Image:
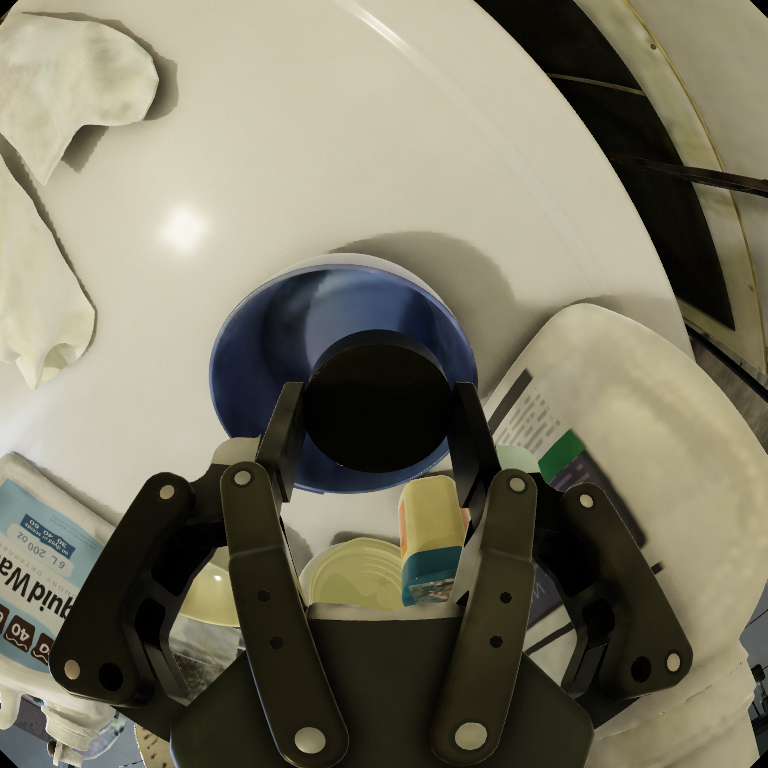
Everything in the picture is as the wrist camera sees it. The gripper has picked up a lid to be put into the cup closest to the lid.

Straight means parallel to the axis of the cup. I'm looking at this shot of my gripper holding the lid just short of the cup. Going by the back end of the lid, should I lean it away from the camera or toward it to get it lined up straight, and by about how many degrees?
Away from the camera, 3.3°

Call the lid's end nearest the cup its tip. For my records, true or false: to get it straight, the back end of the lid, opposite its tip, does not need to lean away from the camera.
False

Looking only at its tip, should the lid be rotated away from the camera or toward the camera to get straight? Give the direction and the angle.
Toward the camera, 3.3°

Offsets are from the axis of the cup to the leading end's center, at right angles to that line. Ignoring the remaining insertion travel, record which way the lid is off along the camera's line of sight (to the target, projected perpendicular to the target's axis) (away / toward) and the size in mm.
Toward, 8.4 mm

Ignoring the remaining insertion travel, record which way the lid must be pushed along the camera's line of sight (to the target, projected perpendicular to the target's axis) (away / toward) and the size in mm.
Away, 8.4 mm

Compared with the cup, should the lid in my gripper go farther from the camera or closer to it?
It should go farther from the camera.

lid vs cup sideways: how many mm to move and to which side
13.5 mm, left

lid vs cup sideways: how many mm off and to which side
13.5 mm, right
